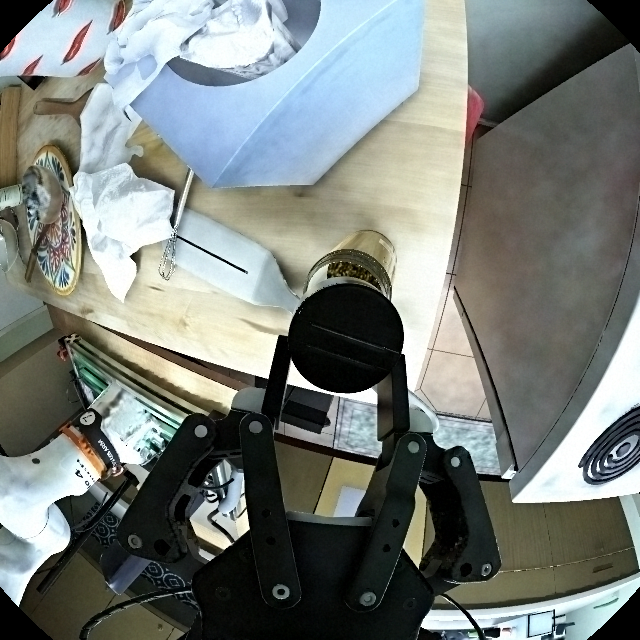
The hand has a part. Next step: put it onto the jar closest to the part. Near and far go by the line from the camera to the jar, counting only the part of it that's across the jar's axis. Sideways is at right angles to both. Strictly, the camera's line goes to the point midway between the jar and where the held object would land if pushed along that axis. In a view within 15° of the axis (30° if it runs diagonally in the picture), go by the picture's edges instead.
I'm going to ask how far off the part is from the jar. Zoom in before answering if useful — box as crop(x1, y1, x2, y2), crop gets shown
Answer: crop(250, 230, 430, 410)
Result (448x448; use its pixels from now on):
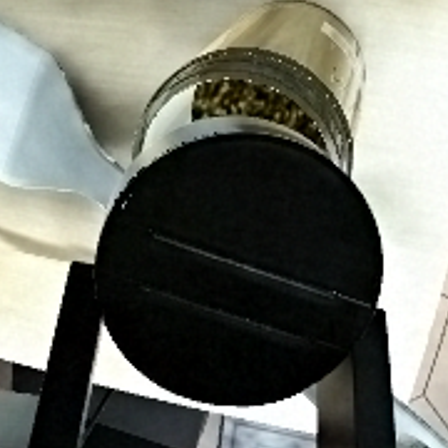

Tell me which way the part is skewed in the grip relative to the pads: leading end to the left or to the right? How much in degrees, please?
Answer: left, 0.5 degrees

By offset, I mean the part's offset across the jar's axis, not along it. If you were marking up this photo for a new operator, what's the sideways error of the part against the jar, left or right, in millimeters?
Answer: Right, 5.8 mm

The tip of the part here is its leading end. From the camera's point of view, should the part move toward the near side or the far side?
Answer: Toward the near side.

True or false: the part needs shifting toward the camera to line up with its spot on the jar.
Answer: True

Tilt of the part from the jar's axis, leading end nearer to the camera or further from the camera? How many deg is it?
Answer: further, 16.4 degrees

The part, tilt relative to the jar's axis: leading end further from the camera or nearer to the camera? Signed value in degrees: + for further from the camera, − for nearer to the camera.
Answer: 16.4

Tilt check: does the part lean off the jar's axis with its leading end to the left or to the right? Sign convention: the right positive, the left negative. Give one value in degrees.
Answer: -11.0

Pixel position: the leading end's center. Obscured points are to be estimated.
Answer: [231, 244]

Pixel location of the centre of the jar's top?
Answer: [233, 176]

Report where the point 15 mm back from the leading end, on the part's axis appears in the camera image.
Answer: [239, 270]

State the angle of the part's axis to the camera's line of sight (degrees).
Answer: 18.0 degrees

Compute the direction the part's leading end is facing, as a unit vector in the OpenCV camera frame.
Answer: [-0.01, -0.27, 0.96]

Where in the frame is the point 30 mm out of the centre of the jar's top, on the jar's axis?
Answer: [195, 243]

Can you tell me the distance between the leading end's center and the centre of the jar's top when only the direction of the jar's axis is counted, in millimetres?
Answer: 12.6 mm

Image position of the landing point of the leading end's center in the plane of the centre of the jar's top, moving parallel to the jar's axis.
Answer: [244, 217]
